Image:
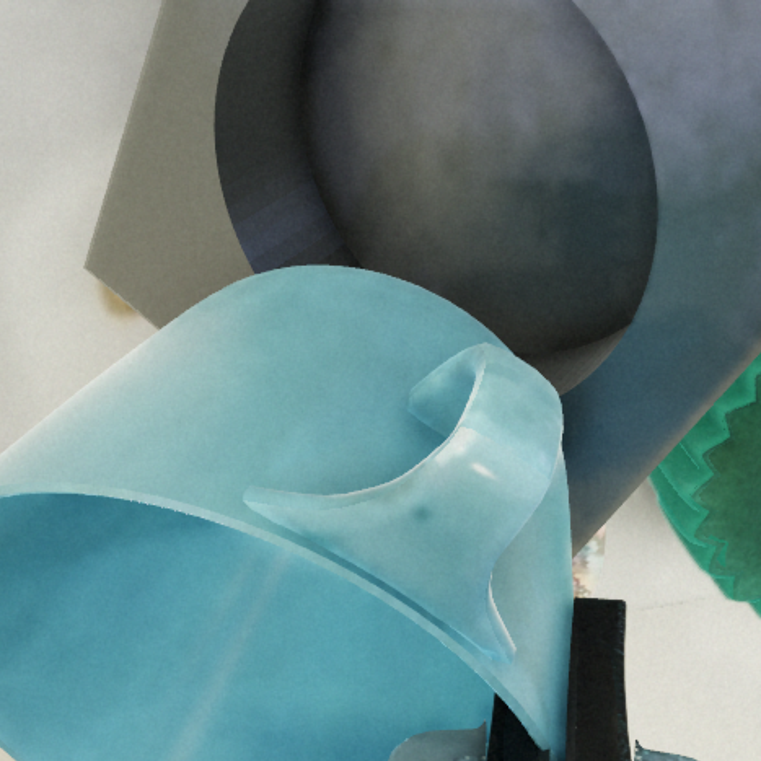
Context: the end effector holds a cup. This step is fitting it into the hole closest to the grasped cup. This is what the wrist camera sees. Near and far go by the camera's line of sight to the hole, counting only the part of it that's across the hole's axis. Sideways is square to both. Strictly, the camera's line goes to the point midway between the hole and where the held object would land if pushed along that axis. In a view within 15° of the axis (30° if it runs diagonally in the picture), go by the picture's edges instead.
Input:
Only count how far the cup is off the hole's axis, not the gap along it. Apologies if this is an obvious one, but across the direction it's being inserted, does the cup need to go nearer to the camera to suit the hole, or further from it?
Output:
nearer

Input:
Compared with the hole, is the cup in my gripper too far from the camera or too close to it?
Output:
It's too far from the camera.

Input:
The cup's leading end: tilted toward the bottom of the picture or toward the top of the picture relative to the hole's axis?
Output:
Up

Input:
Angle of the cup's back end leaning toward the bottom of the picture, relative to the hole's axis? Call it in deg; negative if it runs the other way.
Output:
+16

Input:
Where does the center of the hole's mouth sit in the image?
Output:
[416, 193]

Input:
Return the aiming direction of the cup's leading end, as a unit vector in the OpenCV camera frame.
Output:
[0.33, -0.70, 0.64]

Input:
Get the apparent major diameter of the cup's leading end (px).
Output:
380 px

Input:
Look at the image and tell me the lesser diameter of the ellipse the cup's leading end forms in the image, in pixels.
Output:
257 px

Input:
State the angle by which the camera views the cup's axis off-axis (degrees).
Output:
48°

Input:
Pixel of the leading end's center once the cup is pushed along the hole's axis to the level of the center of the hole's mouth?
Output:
[413, 380]

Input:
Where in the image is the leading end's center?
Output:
[372, 417]

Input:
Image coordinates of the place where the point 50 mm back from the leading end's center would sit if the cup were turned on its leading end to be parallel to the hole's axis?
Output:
[190, 580]

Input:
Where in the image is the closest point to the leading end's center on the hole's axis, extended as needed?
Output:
[371, 224]

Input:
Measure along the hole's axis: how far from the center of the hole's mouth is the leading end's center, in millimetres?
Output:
14.1 mm

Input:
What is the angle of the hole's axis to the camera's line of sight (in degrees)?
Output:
36°

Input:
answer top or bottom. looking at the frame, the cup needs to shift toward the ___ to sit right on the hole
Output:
top

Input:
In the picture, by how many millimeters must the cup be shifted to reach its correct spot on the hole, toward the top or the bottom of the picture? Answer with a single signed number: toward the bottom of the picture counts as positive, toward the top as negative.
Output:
-24.6 mm
